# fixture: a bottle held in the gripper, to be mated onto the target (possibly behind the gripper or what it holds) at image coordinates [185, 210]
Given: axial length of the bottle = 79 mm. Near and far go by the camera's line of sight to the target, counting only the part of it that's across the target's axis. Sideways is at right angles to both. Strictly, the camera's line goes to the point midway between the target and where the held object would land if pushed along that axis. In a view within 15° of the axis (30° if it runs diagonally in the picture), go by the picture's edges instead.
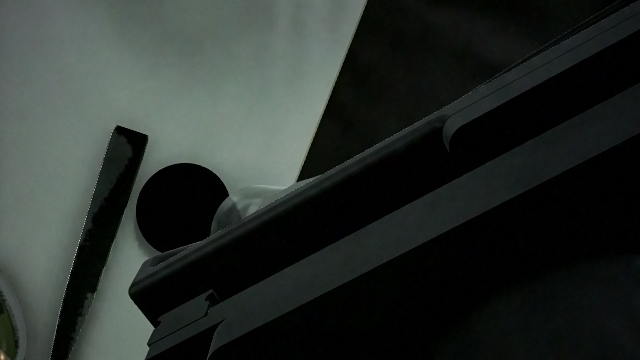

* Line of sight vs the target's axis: 14 deg
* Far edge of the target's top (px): (225, 232)
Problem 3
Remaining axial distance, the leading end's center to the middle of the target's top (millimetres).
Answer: Can't tell exactly when looking along the axis: roughly 17 to 41 mm. A look from the side would settle it.
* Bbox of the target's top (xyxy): [136, 163, 231, 257]
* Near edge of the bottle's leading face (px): (216, 211)
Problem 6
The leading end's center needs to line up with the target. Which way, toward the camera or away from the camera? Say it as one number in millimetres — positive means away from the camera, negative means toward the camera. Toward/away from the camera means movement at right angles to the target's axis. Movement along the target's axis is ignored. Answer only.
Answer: -19.5
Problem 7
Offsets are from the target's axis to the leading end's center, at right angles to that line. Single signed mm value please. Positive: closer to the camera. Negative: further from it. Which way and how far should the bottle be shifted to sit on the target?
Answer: 19.5
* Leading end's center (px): (257, 233)
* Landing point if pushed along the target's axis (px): (238, 224)
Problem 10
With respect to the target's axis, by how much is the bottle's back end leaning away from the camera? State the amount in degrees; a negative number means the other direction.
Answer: 2
